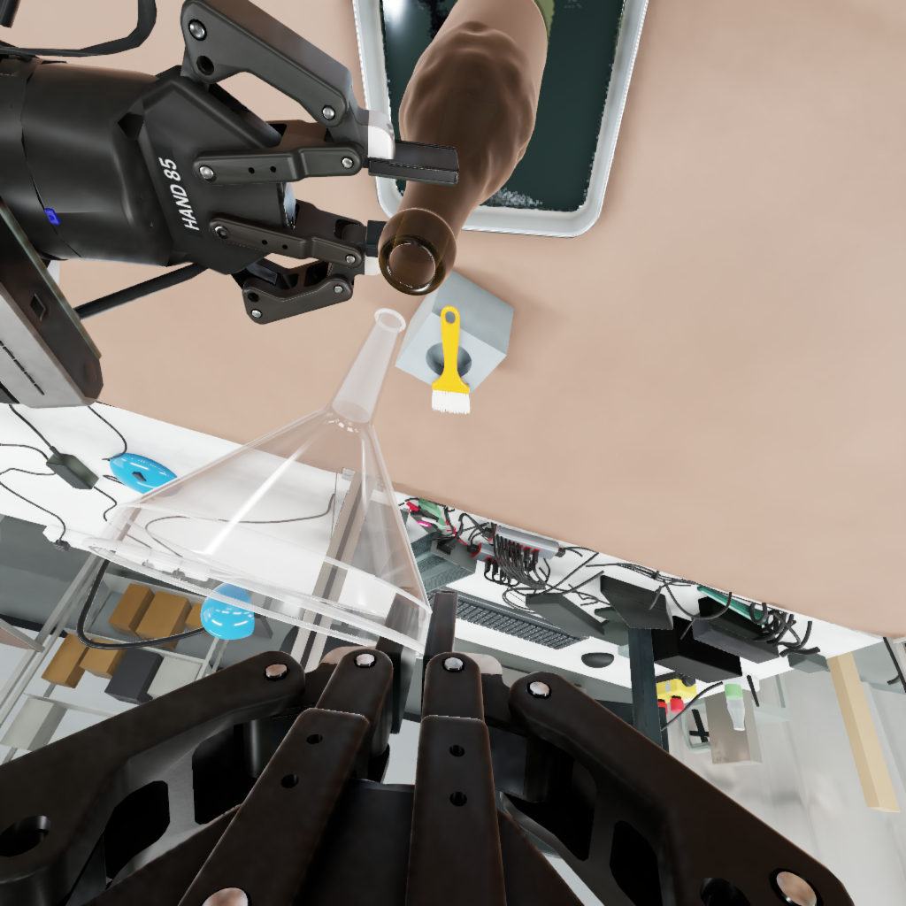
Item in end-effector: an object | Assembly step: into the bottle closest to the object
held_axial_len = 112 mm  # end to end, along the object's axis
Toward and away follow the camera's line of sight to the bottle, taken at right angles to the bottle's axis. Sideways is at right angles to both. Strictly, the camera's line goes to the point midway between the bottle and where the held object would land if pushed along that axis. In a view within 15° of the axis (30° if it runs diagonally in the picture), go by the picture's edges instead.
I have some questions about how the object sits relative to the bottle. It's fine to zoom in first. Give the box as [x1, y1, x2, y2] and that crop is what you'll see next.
[280, 220, 500, 440]
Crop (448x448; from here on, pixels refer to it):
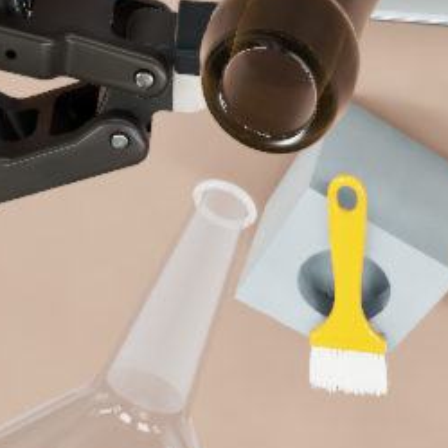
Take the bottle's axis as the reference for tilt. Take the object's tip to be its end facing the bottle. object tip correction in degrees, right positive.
-2
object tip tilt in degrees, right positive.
2
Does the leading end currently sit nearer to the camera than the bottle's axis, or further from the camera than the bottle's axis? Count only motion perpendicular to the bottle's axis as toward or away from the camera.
Further
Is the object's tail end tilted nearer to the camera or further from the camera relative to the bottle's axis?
Further
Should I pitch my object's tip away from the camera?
Yes.
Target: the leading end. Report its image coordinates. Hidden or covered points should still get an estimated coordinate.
[226, 201]
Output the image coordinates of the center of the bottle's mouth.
[268, 95]
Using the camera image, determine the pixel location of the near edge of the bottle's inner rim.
[283, 54]
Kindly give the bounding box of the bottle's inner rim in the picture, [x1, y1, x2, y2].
[220, 49, 316, 138]
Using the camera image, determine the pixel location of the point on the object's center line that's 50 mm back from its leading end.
[129, 426]
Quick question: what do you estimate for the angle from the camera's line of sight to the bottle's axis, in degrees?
35 degrees
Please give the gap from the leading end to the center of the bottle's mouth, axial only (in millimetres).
31.3 mm
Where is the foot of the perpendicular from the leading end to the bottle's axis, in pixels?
[231, 190]
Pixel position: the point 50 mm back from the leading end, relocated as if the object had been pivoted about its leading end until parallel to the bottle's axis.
[150, 398]
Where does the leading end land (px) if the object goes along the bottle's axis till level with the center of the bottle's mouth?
[262, 106]
